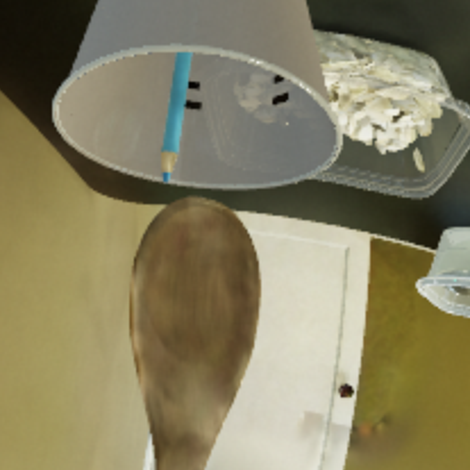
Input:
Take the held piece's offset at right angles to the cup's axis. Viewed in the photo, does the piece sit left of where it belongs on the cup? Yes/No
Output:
No

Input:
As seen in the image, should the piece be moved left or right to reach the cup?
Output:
Left

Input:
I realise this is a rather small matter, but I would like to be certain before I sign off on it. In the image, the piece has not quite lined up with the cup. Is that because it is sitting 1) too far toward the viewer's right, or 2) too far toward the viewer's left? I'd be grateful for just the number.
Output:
1

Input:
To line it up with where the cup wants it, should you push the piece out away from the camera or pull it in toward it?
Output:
Pull in

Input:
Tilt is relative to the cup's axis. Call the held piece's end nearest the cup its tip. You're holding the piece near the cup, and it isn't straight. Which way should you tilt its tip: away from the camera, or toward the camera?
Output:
toward

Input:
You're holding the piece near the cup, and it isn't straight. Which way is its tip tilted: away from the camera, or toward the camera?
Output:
away

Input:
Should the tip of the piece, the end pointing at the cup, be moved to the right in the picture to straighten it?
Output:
Yes
